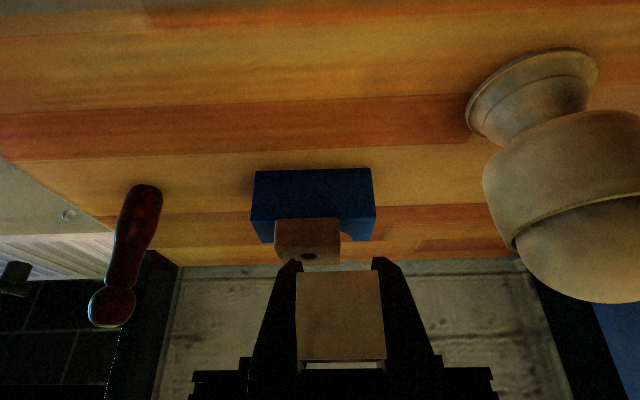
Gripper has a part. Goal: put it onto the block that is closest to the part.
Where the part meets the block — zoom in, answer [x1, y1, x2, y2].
[200, 150, 450, 400]
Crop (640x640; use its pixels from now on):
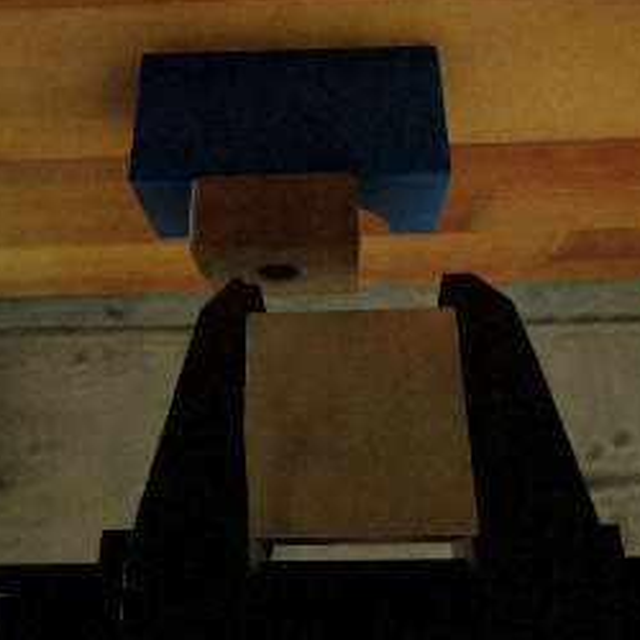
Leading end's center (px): (352, 336)
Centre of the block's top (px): (279, 275)
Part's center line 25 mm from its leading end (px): (359, 512)
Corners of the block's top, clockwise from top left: (185, 249), (361, 244), (358, 296), (210, 301)
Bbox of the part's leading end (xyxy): [247, 306, 455, 360]
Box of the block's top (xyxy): [185, 244, 361, 301]
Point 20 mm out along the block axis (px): (279, 384)
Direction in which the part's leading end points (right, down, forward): [-0.01, -0.87, 0.49]
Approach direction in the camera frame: [-0.02, -0.87, 0.49]
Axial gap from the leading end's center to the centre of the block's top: 16.5 mm
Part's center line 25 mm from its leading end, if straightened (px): (360, 512)
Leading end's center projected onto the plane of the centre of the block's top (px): (347, 237)
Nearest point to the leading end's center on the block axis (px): (279, 364)
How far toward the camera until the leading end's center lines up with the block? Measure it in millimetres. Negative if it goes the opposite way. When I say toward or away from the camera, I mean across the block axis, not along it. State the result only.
-18.1
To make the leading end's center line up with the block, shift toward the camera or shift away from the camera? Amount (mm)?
Away, 18.1 mm
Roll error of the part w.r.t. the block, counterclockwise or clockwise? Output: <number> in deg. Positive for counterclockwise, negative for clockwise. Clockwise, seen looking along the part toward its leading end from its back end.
1.3
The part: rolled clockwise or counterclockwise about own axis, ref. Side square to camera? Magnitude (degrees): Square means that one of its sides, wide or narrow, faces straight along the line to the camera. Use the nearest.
Counterclockwise, 0.3 deg
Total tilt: 0.3 deg
